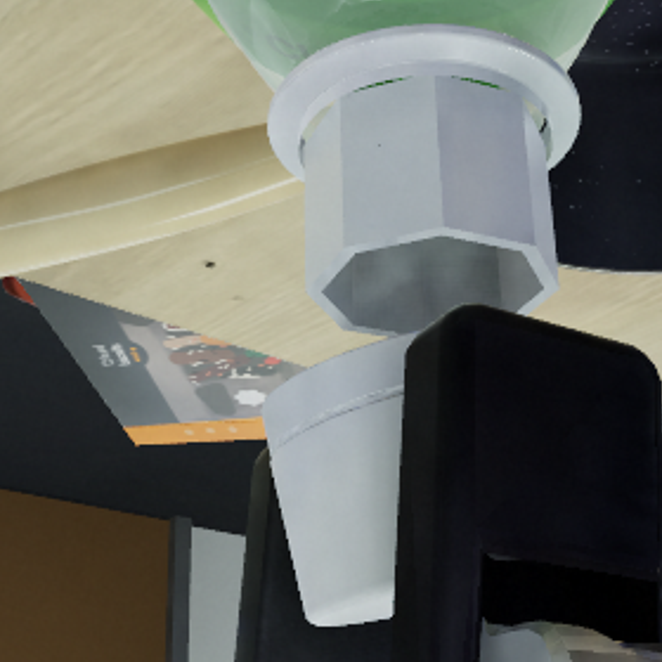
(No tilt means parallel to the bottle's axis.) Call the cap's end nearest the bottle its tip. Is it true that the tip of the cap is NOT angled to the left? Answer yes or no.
no
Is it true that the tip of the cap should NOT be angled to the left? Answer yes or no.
yes
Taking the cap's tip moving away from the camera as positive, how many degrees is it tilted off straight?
-8.1°
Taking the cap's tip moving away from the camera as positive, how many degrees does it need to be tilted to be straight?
8.1°
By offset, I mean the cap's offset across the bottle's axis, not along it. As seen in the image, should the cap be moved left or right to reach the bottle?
Right
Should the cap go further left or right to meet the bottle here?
right
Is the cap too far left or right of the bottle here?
left
